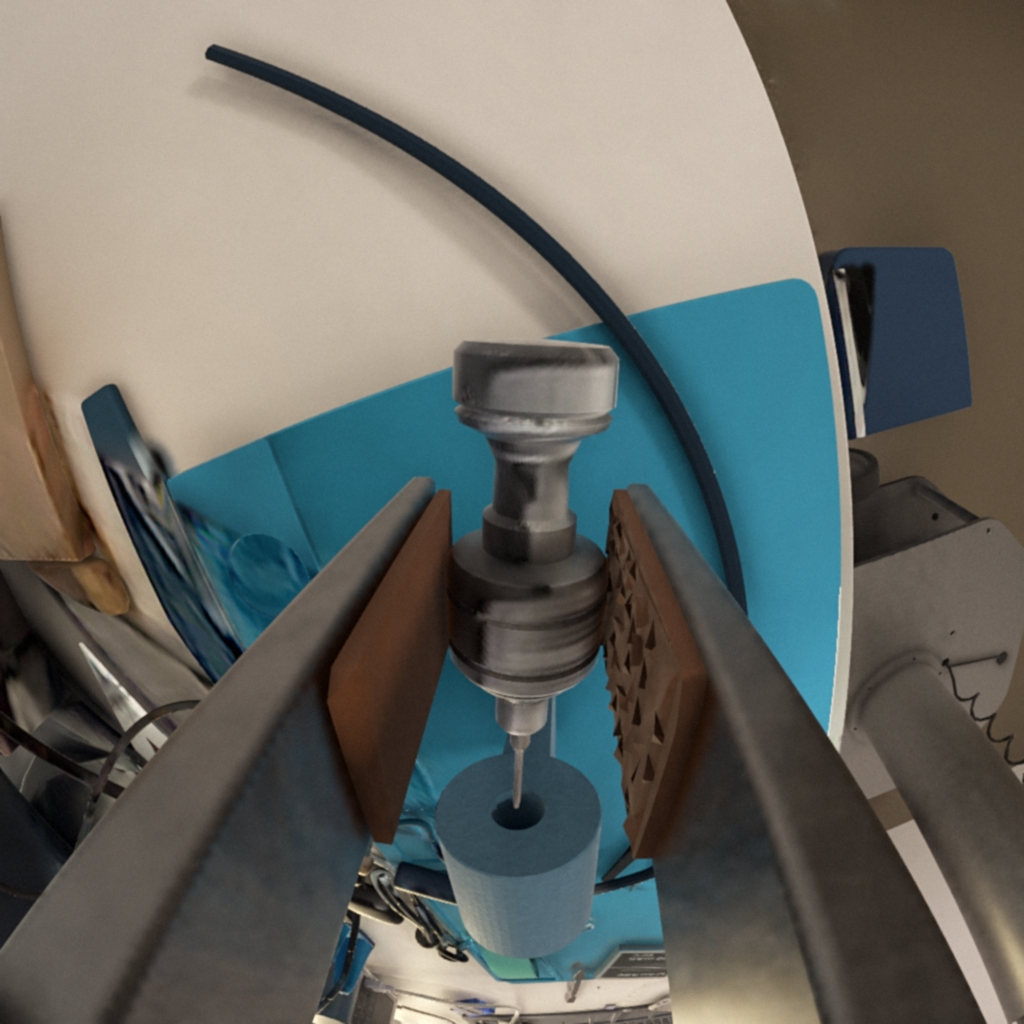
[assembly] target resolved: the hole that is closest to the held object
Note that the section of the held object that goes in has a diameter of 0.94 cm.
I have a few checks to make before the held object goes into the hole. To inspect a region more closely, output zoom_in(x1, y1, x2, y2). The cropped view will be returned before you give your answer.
zoom_in(390, 710, 590, 910)
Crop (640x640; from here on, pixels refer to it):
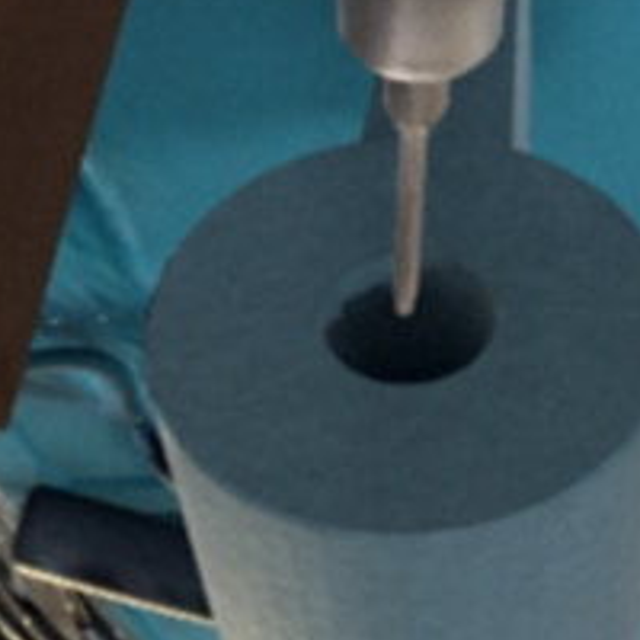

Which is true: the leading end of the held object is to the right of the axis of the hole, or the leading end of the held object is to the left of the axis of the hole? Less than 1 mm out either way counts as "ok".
ok

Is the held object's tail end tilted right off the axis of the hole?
Yes

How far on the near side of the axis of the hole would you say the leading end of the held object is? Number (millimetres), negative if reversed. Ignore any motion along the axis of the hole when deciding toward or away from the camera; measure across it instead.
3.4

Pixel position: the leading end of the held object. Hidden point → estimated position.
(403, 311)

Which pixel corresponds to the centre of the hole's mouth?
(409, 317)

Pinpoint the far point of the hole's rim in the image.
(403, 253)

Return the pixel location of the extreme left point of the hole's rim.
(321, 323)

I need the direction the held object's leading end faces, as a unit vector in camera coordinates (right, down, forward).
[-0.03, 0.94, 0.35]

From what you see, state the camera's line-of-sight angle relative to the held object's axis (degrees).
38

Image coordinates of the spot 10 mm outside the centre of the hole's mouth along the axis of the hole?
(402, 229)

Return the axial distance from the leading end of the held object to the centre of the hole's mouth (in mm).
5.1

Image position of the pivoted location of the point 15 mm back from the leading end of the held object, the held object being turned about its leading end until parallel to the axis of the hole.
(391, 167)

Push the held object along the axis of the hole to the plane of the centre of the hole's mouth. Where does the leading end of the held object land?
(407, 354)
